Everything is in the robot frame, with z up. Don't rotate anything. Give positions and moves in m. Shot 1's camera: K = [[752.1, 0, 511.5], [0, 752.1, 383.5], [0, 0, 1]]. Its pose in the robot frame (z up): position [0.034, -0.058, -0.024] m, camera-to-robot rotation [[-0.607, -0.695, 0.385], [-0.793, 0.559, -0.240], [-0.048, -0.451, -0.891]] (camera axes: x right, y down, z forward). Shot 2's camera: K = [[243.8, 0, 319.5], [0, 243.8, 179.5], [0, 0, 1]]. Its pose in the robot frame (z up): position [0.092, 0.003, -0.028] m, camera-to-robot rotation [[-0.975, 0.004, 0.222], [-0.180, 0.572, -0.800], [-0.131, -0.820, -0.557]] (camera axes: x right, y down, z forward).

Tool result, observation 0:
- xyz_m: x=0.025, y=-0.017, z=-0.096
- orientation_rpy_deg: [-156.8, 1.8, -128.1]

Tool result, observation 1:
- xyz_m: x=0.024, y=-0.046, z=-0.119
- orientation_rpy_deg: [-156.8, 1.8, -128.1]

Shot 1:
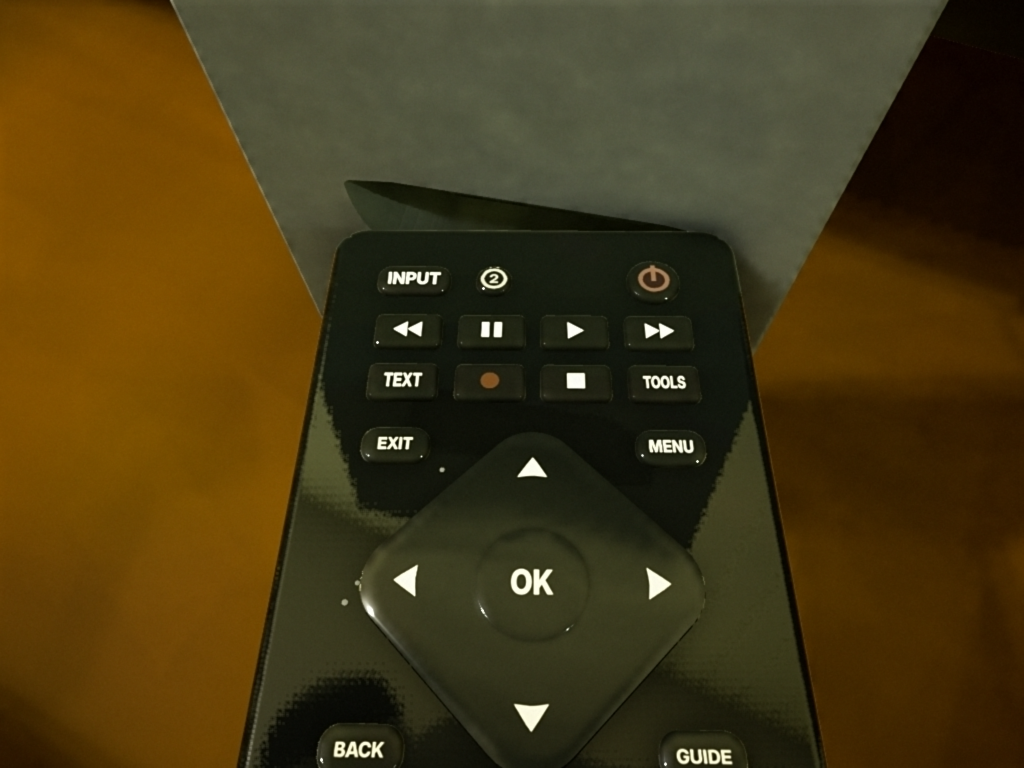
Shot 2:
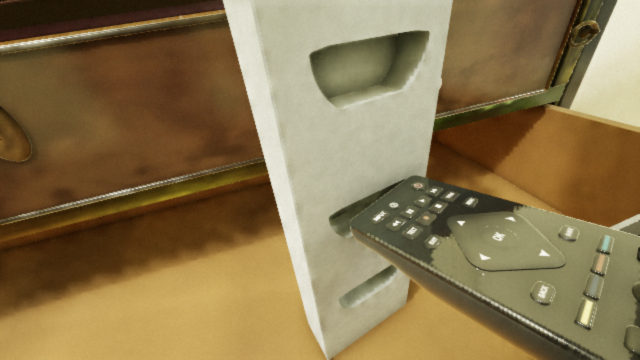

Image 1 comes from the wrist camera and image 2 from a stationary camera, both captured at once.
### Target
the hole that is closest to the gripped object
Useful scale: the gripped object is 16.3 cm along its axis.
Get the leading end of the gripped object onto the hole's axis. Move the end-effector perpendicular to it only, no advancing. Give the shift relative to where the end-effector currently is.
x=0.002, y=0.001, z=-0.002

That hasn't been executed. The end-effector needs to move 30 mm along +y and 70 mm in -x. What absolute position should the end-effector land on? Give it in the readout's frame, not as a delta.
x=-0.046, y=-0.016, z=-0.119

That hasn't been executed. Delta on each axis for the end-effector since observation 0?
x=-0.001, y=-0.029, z=-0.023
